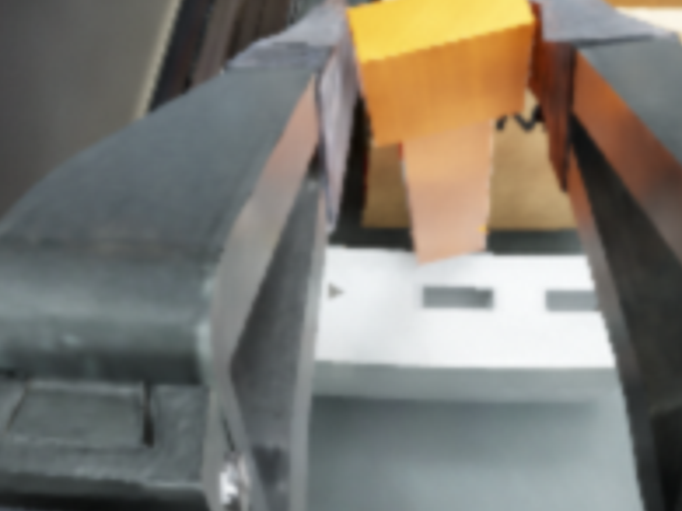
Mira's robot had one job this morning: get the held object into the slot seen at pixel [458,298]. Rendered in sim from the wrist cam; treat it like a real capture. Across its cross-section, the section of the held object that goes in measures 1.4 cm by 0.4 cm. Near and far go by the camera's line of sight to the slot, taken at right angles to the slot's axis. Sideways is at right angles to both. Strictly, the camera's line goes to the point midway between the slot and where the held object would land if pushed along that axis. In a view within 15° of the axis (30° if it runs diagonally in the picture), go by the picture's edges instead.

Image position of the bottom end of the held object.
(449, 248)

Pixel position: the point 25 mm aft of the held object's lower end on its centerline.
(448, 207)

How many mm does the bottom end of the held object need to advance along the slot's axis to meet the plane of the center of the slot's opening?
Hard to tell at this size: roughly 0 to 20 mm. A closer look would settle it.

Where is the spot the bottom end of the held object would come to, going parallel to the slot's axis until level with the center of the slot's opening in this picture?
(447, 254)

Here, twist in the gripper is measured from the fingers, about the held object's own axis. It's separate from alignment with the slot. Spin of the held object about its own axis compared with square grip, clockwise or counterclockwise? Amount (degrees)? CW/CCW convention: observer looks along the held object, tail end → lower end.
12° counterclockwise

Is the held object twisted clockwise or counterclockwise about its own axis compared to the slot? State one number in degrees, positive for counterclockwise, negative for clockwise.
16

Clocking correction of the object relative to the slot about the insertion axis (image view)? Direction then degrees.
CW 16 deg

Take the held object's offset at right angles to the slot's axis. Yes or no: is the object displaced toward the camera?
No

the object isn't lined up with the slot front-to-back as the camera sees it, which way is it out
back, away from the camera

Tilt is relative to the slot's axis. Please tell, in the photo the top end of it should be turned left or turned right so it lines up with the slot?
right

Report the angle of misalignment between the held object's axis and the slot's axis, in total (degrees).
7
